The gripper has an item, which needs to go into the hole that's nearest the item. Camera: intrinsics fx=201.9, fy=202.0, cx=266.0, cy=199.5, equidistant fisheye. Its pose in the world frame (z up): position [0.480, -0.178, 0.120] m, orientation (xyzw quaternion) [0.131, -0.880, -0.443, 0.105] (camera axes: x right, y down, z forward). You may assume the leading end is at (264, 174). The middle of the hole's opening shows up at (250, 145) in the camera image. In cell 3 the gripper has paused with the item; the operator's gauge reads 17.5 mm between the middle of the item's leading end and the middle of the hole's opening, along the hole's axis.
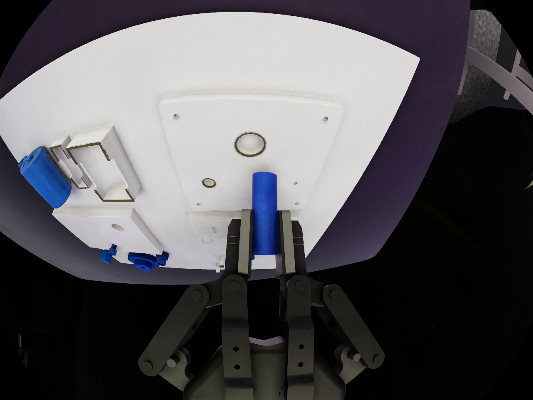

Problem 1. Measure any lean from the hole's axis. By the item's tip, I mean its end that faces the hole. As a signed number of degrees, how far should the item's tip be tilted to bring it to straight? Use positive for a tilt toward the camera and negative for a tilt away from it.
-26°
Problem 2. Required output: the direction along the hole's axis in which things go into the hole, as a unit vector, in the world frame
[0.00, 0.00, -1.00]
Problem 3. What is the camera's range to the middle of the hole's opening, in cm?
13.3 cm
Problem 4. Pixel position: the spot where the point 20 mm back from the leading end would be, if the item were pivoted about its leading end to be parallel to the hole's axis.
(267, 200)
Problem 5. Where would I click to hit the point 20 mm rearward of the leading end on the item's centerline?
(264, 206)
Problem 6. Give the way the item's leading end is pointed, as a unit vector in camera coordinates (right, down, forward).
[0.01, -0.98, 0.18]
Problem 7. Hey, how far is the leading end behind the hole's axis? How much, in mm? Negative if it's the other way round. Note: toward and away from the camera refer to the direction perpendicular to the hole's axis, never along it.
10.3
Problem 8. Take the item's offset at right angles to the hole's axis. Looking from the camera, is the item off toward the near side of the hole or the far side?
Far side
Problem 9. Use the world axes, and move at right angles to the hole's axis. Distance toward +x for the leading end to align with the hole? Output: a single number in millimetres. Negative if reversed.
11.2
